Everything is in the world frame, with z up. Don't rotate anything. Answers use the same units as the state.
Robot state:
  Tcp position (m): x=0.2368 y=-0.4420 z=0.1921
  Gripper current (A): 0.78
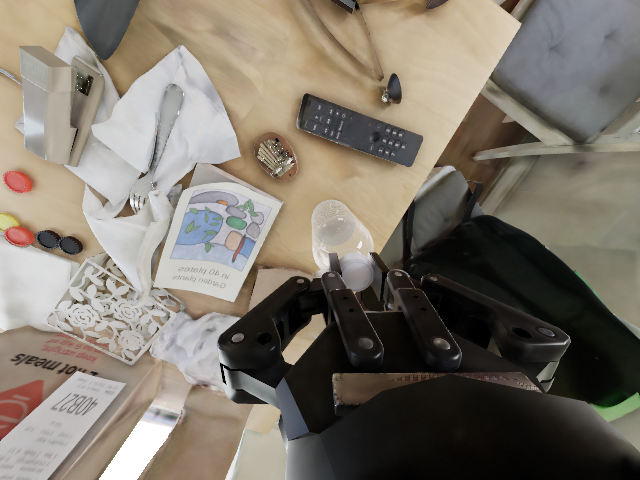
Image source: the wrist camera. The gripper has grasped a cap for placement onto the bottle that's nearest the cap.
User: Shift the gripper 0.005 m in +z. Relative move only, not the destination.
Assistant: x=0.0000 y=0.0000 z=0.0050
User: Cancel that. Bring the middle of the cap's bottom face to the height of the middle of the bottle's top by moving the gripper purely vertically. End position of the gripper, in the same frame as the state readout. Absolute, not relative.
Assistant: x=0.2368 y=-0.4420 z=0.1779
